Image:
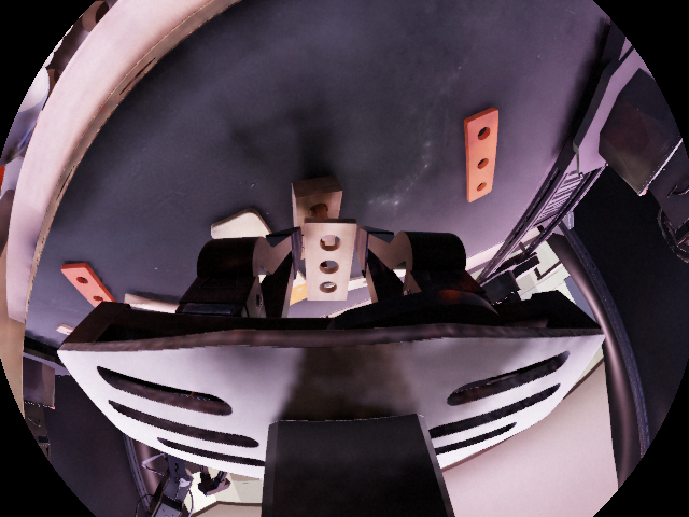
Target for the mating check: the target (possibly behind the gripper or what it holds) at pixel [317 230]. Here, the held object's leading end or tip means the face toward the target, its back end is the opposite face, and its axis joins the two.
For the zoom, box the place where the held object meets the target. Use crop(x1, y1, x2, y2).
crop(210, 150, 400, 340)
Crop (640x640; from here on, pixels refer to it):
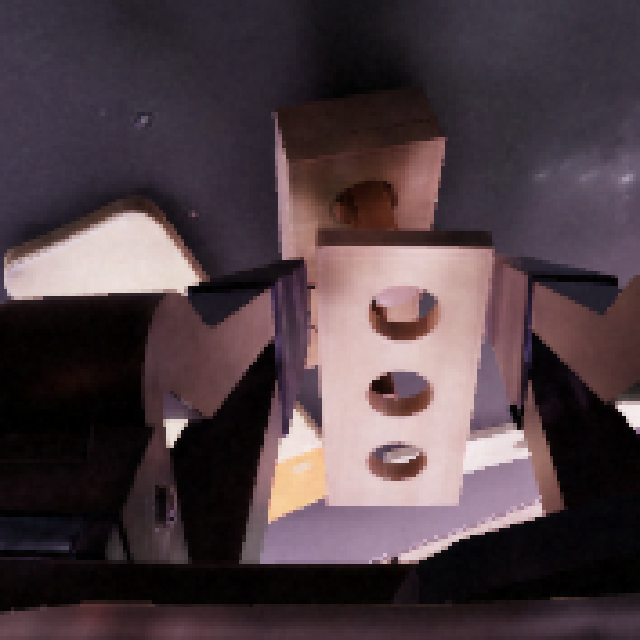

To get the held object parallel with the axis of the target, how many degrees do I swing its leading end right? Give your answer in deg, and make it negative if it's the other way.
-11.0

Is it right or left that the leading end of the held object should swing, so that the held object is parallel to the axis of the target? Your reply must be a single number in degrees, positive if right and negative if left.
-11.0

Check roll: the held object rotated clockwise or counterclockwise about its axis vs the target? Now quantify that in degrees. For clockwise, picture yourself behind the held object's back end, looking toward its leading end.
Clockwise, 0.5°

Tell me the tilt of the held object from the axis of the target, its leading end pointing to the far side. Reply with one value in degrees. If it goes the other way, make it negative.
18.1
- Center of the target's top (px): [361, 269]
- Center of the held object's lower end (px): [397, 378]
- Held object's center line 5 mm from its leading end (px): [398, 396]
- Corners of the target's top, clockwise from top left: [285, 161], [448, 136], [414, 345], [297, 370]
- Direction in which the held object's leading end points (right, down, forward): [-0.08, -0.70, 0.71]
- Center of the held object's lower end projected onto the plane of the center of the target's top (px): [361, 271]
